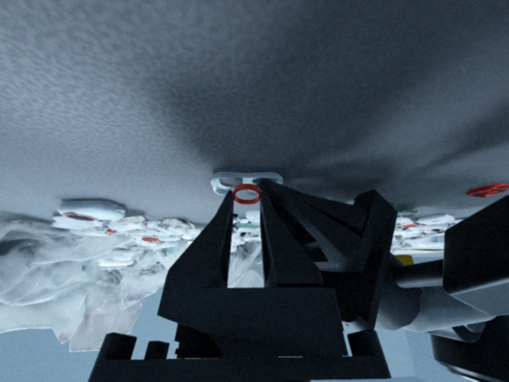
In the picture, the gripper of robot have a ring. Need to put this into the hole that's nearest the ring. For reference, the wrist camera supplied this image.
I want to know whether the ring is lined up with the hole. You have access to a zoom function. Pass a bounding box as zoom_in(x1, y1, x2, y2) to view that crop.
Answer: zoom_in(180, 120, 310, 250)
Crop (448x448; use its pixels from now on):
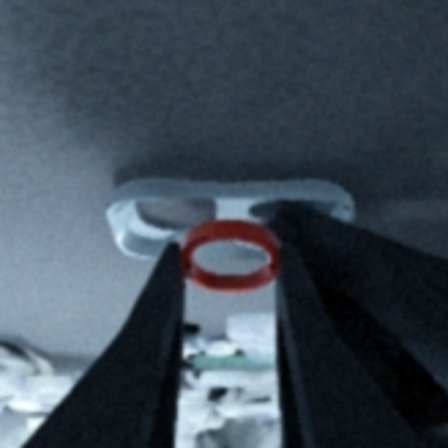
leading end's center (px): [230, 250]
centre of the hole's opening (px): [231, 230]
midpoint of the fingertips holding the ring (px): [230, 259]
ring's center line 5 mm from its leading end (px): [230, 271]
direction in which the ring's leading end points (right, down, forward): [-0.01, -0.88, 0.47]
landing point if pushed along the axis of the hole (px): [230, 227]

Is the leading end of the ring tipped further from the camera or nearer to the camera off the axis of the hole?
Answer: further

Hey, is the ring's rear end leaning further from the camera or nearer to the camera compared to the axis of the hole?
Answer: nearer

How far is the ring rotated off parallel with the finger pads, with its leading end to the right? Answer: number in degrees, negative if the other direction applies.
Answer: 0
